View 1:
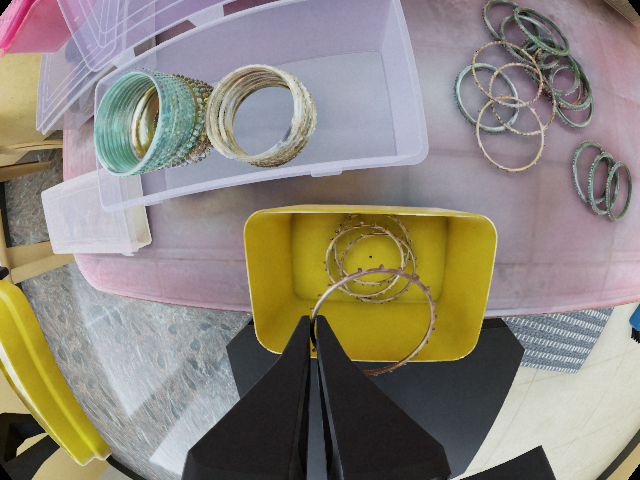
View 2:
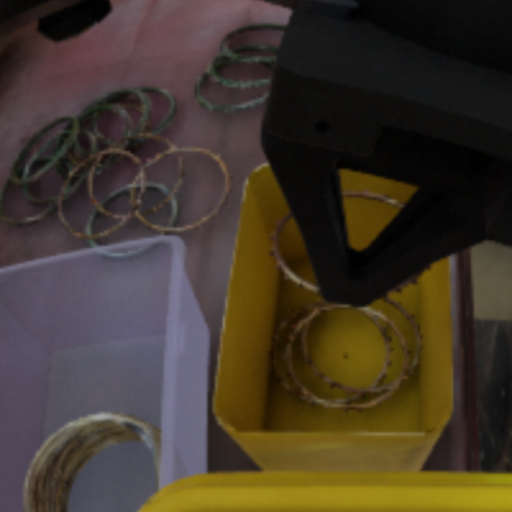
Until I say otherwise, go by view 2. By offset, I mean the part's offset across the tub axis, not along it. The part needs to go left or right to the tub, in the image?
Left

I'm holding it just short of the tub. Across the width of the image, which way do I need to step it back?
To the left.

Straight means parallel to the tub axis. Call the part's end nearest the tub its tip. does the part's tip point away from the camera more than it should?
no

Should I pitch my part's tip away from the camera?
Yes.

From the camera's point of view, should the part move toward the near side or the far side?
Toward the near side.

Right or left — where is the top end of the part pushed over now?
It is pushed over to the right.

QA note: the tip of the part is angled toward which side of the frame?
Left
